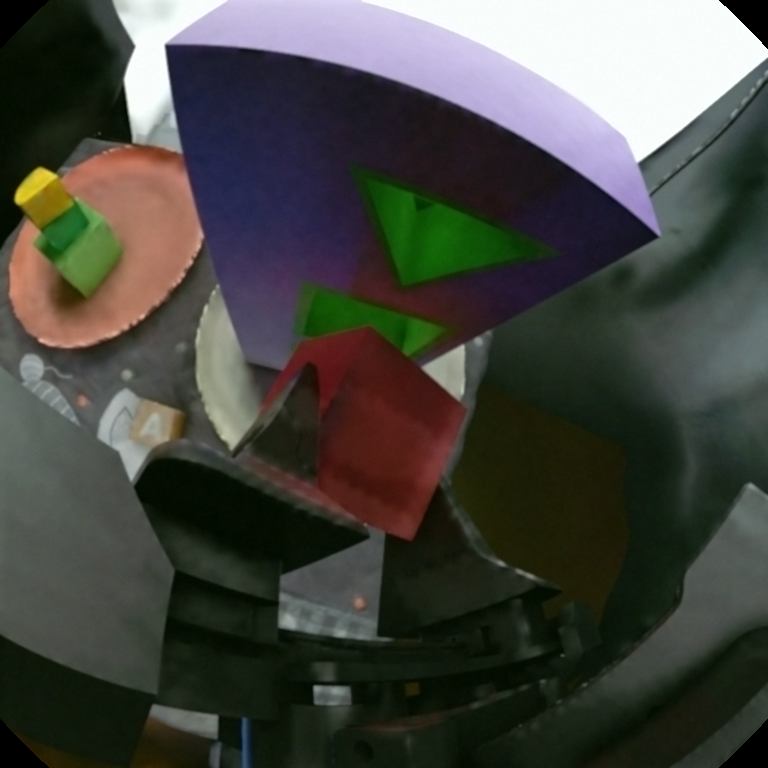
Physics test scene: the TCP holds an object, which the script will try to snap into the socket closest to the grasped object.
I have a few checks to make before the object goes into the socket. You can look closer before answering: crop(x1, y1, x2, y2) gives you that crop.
crop(200, 180, 540, 520)
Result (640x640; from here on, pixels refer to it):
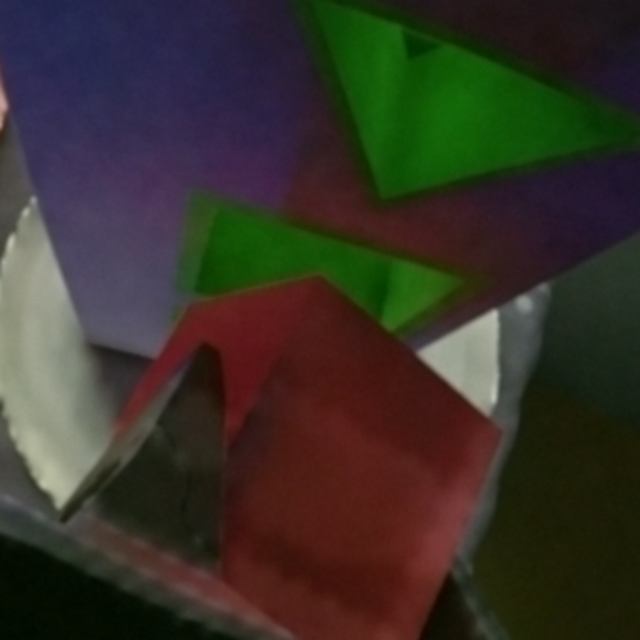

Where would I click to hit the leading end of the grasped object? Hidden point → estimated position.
(337, 362)

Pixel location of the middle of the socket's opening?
(312, 285)

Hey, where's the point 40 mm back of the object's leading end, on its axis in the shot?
(244, 547)

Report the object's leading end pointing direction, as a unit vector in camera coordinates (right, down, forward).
[0.42, -0.85, 0.30]

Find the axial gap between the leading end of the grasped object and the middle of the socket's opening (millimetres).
19.5 mm

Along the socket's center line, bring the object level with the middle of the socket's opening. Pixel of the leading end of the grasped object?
(354, 272)

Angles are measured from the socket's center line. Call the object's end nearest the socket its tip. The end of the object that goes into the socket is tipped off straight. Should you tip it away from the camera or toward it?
toward

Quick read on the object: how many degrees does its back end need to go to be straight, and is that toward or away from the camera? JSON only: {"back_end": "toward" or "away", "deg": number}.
{"back_end": "away", "deg": 4}

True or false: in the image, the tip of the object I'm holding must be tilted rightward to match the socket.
False

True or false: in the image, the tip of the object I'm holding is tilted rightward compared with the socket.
True

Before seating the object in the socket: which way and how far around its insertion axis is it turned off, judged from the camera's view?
clockwise 22°

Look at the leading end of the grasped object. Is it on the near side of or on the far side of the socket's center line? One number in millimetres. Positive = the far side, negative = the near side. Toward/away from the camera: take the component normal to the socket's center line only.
-12.6

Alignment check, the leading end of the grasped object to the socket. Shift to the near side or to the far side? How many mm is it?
far side, 12.6 mm

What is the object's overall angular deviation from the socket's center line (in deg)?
16°

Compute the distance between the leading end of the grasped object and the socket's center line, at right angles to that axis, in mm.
15.1 mm
